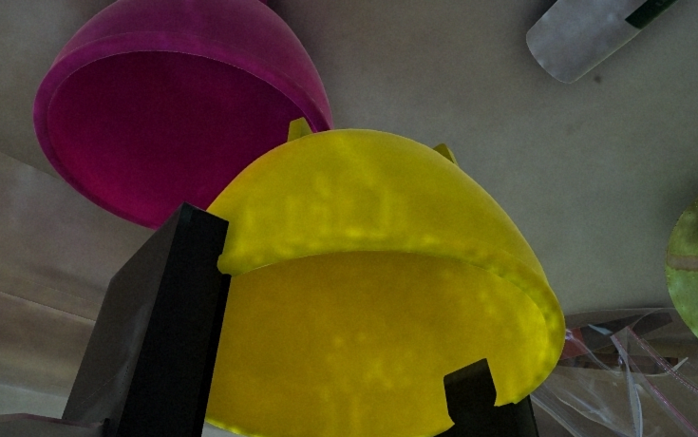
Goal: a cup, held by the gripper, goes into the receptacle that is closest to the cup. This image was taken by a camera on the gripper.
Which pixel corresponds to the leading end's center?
(346, 207)
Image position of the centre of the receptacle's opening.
(192, 162)
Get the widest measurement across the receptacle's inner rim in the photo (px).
285 px
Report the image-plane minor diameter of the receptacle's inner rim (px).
175 px
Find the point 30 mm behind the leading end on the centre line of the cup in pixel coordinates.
(355, 346)
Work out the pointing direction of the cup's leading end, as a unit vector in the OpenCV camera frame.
[-0.03, -0.73, 0.68]
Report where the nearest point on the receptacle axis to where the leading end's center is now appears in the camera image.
(182, 210)
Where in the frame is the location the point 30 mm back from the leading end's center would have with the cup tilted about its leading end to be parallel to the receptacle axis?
(349, 360)
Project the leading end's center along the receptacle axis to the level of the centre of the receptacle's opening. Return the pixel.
(346, 159)
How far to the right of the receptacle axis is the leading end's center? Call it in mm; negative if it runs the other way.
30.8
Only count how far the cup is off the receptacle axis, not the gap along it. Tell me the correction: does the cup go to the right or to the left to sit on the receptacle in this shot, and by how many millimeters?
To the left, 30.8 millimeters
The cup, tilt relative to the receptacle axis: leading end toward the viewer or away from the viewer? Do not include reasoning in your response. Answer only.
Away
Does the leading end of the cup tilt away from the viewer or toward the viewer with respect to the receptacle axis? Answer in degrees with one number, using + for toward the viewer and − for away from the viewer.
-9.4
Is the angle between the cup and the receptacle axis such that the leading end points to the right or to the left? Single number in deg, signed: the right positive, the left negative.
0.0
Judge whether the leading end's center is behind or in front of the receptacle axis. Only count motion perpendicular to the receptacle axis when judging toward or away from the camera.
In front
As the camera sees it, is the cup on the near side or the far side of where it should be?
the near side
